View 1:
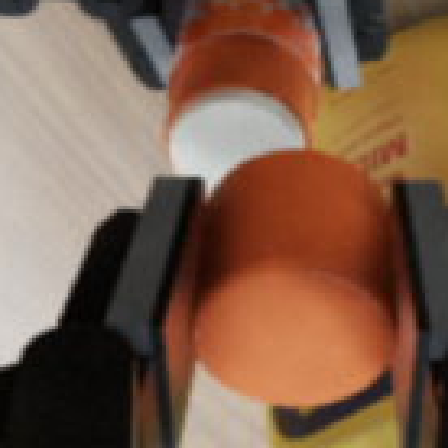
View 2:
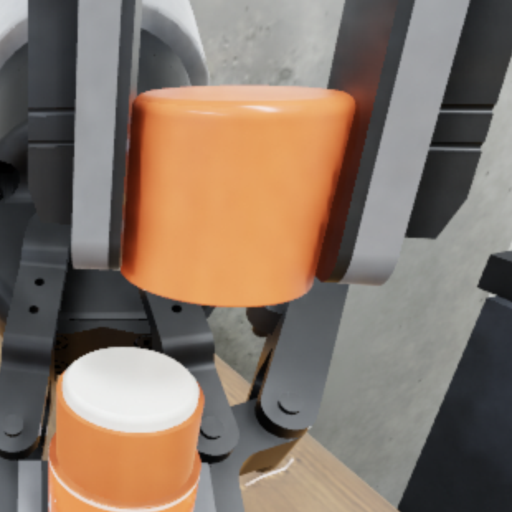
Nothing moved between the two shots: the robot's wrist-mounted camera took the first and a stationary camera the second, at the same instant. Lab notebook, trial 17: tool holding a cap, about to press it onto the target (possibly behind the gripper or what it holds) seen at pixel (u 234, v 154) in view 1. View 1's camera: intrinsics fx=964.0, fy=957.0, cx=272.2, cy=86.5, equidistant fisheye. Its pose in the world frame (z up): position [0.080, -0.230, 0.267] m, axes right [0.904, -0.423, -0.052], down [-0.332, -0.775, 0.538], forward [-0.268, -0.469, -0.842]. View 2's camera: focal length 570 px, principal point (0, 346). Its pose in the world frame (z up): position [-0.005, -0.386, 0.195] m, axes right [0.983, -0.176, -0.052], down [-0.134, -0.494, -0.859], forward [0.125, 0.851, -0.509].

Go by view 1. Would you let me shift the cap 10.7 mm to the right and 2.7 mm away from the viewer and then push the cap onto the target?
Not yet. That move goes the wrong way. Swing the cap's tail end 2.8° away from the viewer, pivoting on its leading end. Move the cap 10.7 mm to the left and 2.7 mm away from the viewer. Then slide it straight on.
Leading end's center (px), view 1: (297, 225)
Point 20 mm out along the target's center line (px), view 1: (223, 234)
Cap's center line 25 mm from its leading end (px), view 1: (293, 345)
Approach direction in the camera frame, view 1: [0.05, -0.54, 0.84]
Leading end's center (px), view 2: (211, 270)
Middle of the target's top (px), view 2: (129, 377)
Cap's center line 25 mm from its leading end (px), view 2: (239, 89)
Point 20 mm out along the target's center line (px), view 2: (137, 268)
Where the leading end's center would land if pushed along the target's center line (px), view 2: (195, 378)
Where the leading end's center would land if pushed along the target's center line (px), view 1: (300, 147)

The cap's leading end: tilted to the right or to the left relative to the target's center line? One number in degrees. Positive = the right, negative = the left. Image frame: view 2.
-0.6
